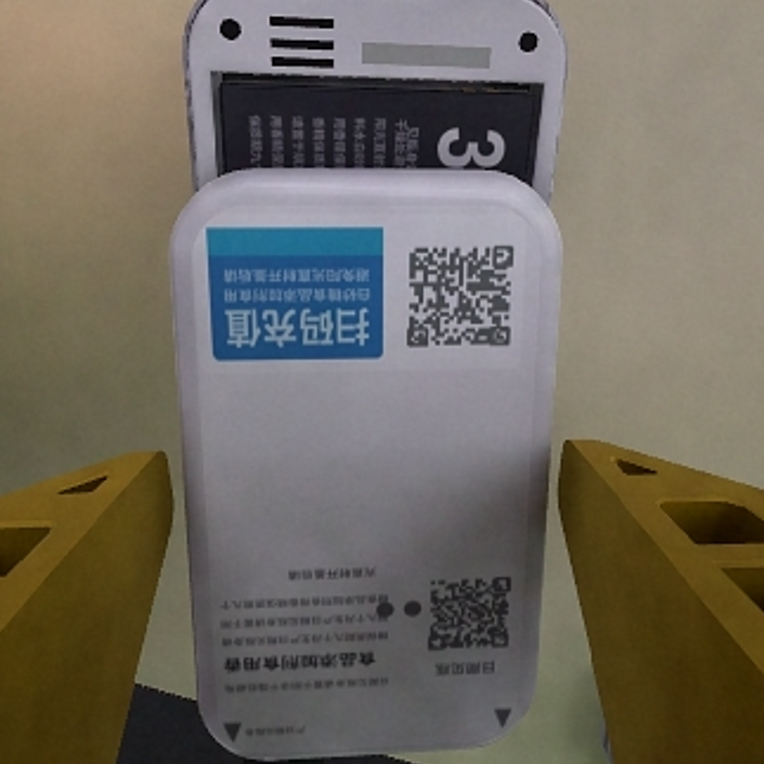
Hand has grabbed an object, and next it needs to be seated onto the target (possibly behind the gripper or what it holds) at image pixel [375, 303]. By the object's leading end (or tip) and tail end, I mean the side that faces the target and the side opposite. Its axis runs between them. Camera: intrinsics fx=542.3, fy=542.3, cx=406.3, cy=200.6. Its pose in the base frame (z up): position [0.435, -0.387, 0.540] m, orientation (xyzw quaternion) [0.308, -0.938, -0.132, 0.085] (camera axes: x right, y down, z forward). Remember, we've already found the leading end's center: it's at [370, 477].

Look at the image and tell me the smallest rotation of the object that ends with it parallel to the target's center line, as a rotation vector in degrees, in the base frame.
[-6, -6, 0]
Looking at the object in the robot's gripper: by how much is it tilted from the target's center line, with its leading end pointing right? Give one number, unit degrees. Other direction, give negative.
1
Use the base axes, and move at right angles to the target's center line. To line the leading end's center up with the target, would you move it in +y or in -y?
-y
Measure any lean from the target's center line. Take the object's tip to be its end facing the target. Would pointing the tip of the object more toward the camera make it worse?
No
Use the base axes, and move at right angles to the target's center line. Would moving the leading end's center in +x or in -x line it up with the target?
+x
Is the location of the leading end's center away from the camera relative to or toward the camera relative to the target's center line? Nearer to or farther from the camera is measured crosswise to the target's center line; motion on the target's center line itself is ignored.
away
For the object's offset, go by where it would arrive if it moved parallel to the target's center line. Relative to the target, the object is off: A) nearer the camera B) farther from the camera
B
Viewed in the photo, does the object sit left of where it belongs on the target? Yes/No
Yes
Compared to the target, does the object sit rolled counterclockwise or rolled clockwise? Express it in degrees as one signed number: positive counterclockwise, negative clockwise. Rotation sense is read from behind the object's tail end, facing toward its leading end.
1
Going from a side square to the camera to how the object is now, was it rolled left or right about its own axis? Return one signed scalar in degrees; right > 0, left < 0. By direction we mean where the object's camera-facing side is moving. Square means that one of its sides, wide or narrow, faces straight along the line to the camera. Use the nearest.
-1
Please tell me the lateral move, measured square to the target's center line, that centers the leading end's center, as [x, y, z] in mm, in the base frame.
[15.5, -23.2, 0.0]
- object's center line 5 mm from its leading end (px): [369, 498]
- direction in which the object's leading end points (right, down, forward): [-0.06, -0.17, 0.98]
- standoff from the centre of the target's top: 8.7 mm
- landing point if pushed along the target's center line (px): [369, 440]
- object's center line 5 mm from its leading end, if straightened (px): [370, 502]
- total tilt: 8 deg
